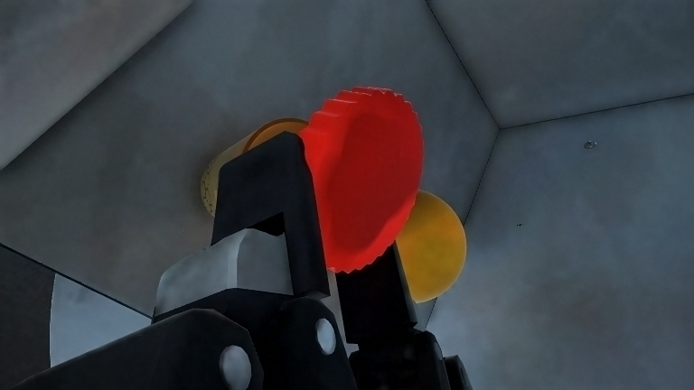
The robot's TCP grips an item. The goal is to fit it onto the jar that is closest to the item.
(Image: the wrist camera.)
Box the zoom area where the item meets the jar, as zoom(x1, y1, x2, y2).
zoom(120, 60, 450, 390)
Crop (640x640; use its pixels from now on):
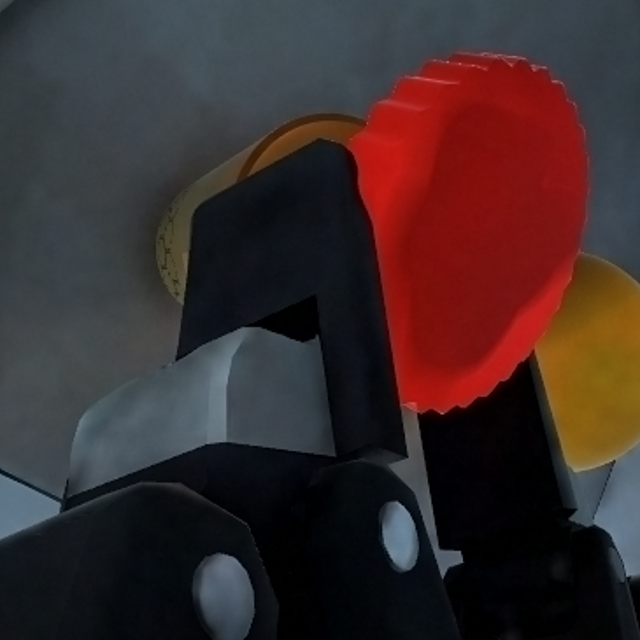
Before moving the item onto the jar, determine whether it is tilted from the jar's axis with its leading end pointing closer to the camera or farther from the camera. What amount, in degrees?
Closer, 8 degrees
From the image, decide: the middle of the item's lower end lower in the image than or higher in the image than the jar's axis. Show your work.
Leading end at (452, 232), jar at (346, 234)
Gap along the axis ≈ 32.5 mm
Pushed straight on, it lands at (335, 244)
Its miss has a component of 8.8 px down in the image
Scale that way ≈ 5.45 px/mm
Offset = 8.8 / 5.45 = 1.6 mm
So: Lower
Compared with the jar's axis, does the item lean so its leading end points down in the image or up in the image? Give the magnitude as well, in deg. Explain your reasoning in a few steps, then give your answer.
Leading end at (452, 232)
10 mm back along its center line: (508, 250)
If it were straight, that would be at (502, 226)
The difference has a component of 24.3 px down in the image
At about 7.41 px/mm, that's 24.3 / 7.41 = 3.3 mm
Its back end leans asin(3.3 / 10) = 19° that way, so its leading end points up in the image
So: Up, 19 degrees
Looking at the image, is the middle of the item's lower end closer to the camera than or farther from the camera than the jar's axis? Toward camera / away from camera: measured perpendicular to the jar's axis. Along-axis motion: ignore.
Closer
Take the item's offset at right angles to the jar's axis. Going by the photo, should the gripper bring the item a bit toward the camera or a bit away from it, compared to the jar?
A bit away from the camera, 2.6 mm.
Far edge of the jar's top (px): (439, 224)
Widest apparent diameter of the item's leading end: 353 px
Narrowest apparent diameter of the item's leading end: 221 px
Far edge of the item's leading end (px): (548, 213)
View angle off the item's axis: 52 degrees
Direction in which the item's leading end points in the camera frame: [-0.74, -0.27, 0.62]
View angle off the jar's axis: 32 degrees
